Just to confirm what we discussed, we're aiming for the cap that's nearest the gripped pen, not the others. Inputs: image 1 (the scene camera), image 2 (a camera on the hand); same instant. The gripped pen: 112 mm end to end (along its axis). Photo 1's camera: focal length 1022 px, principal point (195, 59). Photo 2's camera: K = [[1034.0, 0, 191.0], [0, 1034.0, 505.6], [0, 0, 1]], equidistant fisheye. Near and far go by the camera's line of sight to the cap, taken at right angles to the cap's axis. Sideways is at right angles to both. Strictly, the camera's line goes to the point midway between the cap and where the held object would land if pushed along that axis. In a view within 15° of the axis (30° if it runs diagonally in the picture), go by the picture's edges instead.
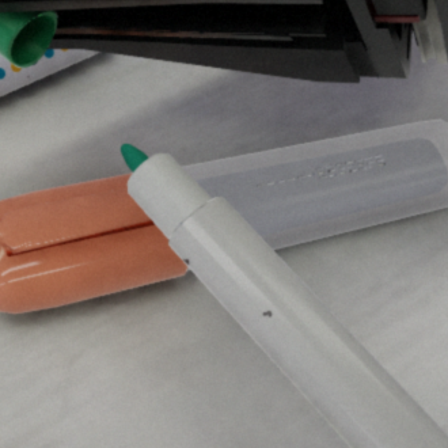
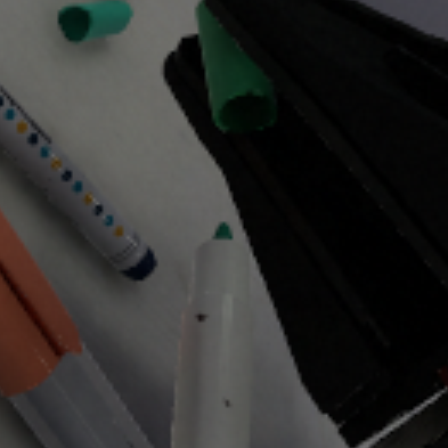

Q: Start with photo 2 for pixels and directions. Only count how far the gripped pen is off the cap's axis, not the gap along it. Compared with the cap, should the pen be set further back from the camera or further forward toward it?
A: Further forward
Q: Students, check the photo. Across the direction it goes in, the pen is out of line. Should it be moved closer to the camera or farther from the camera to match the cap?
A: Closer
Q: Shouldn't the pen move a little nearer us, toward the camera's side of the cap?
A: Yes
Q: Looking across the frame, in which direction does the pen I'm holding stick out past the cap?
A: To the left.
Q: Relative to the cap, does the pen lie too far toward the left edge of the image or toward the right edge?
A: It lies too far toward the left edge.
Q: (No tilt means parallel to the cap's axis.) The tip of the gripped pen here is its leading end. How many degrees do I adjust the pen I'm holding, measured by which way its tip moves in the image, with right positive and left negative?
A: -10°
